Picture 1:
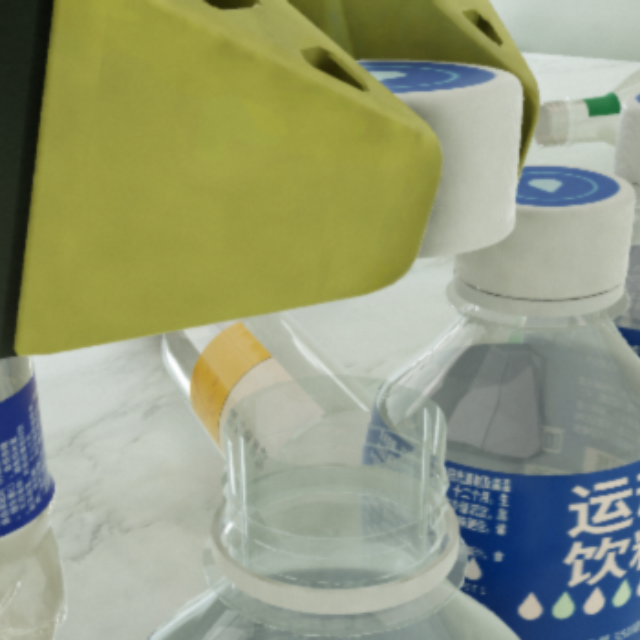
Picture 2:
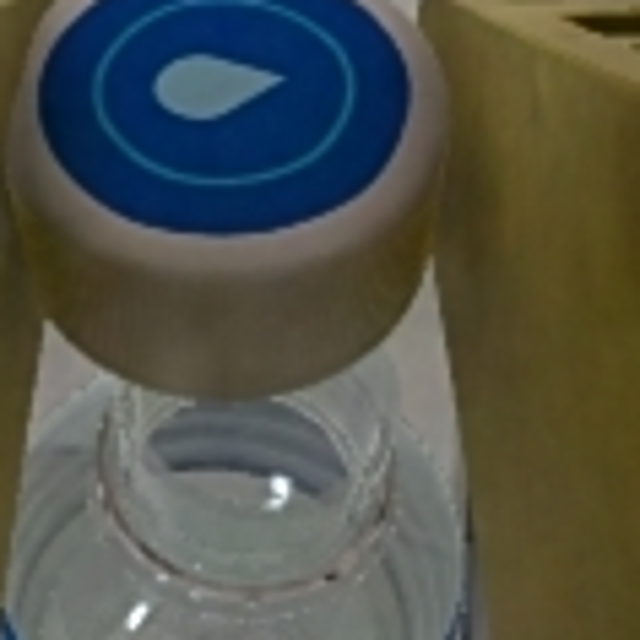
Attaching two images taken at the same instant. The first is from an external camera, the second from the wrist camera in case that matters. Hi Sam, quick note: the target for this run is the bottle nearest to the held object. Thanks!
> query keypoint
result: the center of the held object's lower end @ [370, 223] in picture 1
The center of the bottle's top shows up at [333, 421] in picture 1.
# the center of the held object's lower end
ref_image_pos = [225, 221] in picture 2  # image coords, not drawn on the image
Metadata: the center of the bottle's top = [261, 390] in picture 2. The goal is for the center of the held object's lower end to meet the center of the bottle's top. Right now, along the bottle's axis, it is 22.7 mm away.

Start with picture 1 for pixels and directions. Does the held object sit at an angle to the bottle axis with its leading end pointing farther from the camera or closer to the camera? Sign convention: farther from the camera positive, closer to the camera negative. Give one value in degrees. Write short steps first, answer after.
If it were straight, the held object would be seen about 72° from end-on
It's seen about 76° from end-on
Its rear end leans 76 - 72 = 4° farther from the camera, so its leading end points closer to the camera
Final answer: -4

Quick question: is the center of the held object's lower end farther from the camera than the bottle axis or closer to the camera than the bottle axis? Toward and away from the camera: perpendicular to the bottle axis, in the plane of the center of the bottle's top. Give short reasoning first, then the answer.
Picture 1: leading end at [370, 223], bottle at [333, 421]
Picture 2: leading end at [225, 221], bottle at [261, 390]
Let g be the gap along the axis, d the offset away from picture 1's camera, and s the offset to the right in picture 1
s ≈ 3.9 mm
In picture 1 it looks 21.7 mm out along the axis: 0.89 g + 0.45 d - 0.01 s = 21.7
In picture 2 it looks -5.0 mm across the axis (right is positive): -0.83 d - 0.56 s = -5.0
Solving: g = 22.7 mm, d = 3.4 mm
Final answer: farther

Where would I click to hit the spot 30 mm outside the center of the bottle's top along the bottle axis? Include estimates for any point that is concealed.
[334, 165]

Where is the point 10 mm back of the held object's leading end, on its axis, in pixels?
[373, 128]

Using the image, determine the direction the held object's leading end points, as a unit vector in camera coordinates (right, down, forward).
[0.02, 0.88, 0.47]

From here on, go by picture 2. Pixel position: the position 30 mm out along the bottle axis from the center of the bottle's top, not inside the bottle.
[299, 186]

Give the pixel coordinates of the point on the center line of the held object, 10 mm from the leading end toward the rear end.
[224, 135]

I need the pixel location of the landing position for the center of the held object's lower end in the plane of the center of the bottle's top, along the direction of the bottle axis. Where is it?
[209, 368]

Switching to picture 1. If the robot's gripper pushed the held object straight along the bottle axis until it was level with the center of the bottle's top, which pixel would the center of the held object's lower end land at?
[366, 408]

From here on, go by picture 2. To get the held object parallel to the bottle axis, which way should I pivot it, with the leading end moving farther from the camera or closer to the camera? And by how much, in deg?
1° closer

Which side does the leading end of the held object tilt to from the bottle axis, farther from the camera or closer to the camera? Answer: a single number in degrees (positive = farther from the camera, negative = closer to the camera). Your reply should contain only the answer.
1
